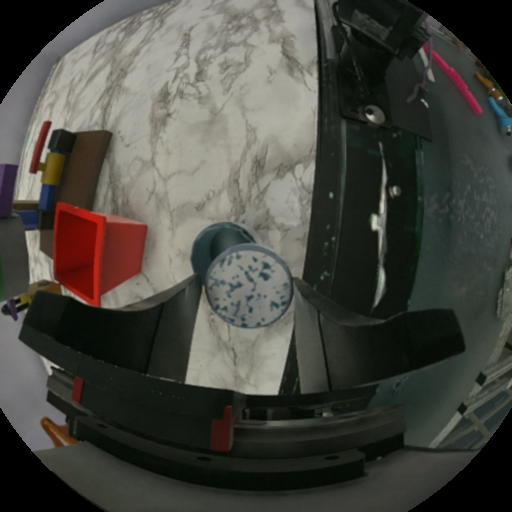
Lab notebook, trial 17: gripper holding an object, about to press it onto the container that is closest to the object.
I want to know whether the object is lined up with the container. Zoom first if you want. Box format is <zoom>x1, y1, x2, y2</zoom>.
<zoom>160, 160, 380, 380</zoom>
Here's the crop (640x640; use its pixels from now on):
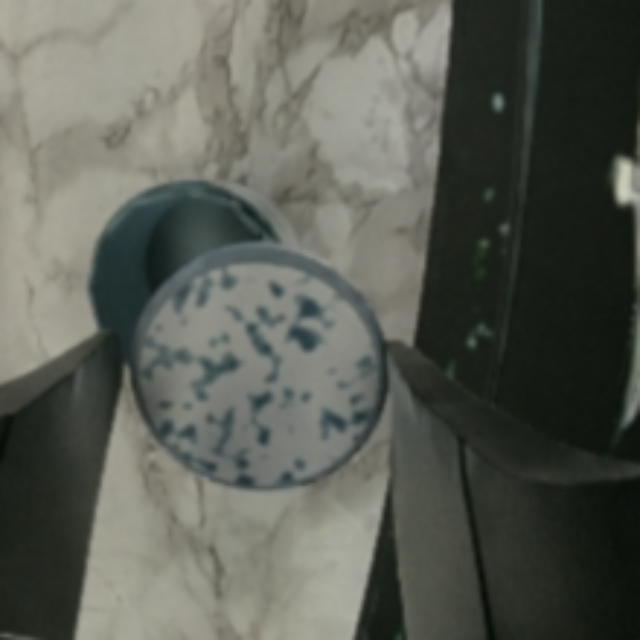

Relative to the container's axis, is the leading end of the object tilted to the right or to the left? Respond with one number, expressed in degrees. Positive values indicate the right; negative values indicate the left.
-3

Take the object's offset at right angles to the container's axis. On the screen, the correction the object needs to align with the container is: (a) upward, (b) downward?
(a) upward

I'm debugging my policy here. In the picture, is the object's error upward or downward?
Downward

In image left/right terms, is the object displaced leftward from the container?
No

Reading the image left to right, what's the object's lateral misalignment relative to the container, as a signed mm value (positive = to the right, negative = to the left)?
+24.4 mm

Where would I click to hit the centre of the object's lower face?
(260, 367)

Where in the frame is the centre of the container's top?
(180, 292)

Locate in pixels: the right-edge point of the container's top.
(283, 293)

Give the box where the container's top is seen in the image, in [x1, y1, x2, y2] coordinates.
[86, 188, 283, 389]

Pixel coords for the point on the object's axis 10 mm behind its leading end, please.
(257, 380)

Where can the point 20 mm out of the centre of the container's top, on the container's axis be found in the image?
(161, 305)

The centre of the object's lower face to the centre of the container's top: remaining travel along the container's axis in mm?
Hard to tell at this size: about 11 to 29 mm. A closer look would help.

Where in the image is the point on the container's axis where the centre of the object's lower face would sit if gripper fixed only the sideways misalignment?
(166, 301)

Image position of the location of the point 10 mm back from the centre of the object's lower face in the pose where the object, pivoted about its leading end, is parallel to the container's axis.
(255, 379)

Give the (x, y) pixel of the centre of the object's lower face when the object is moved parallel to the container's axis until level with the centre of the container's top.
(266, 351)

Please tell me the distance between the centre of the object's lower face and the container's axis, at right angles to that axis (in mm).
29.6

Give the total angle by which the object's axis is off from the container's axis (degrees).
4
